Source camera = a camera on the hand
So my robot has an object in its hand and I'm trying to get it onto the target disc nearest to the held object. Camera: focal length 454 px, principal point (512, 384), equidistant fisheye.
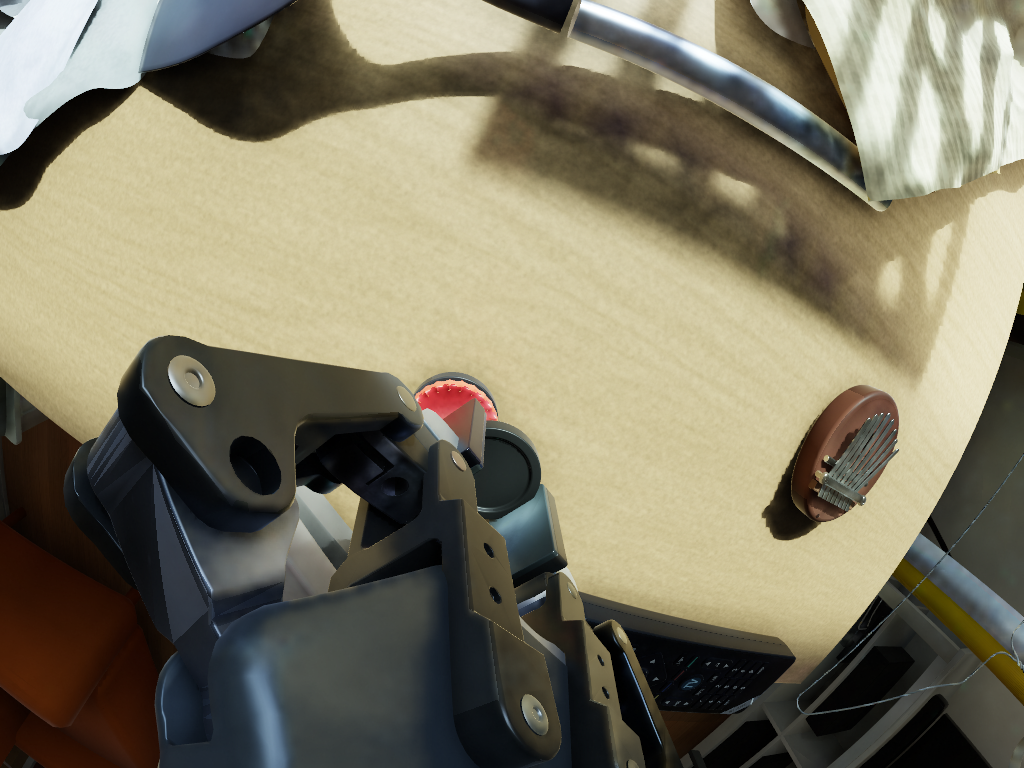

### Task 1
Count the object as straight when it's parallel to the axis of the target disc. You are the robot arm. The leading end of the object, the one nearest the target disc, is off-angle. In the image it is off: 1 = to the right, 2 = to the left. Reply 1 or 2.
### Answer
1

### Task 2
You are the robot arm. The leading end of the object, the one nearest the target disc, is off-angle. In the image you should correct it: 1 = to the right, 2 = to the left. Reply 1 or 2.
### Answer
2

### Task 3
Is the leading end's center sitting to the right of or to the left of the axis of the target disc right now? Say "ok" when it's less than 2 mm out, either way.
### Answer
right

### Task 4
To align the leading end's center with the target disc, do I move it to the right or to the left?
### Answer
left

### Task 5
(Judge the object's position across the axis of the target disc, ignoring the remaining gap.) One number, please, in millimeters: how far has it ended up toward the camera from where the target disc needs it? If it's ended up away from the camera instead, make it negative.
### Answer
-8 mm

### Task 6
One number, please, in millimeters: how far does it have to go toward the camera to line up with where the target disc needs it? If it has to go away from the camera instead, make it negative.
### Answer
+8 mm

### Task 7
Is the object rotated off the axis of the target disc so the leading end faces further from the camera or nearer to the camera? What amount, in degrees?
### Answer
nearer, 1°

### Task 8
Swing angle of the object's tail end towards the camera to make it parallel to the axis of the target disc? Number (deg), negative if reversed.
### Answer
1

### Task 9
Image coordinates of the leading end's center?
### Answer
(489, 466)

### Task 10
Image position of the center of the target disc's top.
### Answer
(450, 430)

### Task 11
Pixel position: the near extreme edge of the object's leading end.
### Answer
(490, 419)

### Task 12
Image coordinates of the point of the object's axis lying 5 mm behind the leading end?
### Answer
(488, 474)

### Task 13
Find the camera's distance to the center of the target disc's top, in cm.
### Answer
15.1 cm

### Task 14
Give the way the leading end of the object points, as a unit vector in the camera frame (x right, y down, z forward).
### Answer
[-0.02, -0.28, 0.96]

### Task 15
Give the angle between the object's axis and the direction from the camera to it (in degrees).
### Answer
27°

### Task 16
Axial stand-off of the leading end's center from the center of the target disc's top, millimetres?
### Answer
10 mm

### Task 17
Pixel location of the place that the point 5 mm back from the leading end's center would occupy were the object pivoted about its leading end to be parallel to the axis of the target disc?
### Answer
(490, 473)

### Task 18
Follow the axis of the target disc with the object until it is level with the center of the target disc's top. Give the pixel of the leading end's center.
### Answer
(488, 453)
